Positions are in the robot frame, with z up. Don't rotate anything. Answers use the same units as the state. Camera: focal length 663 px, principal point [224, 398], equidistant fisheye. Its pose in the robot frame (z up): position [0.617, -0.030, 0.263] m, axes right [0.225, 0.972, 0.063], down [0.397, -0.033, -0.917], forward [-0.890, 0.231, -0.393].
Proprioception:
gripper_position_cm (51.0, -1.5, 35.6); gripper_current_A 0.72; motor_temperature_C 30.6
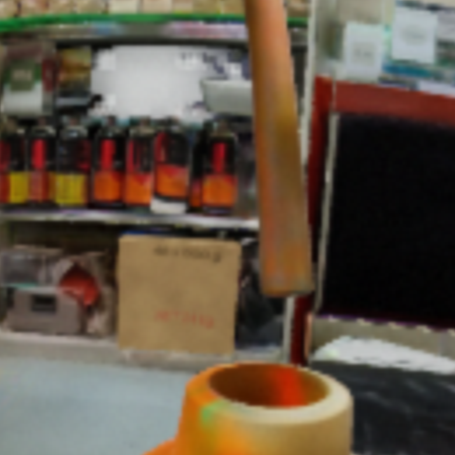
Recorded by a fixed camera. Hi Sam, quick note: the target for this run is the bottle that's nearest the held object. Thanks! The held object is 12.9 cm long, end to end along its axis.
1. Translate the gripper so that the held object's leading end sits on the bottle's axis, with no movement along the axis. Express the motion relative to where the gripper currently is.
(0.7, -0.4, 0.0)
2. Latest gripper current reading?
0.72 A
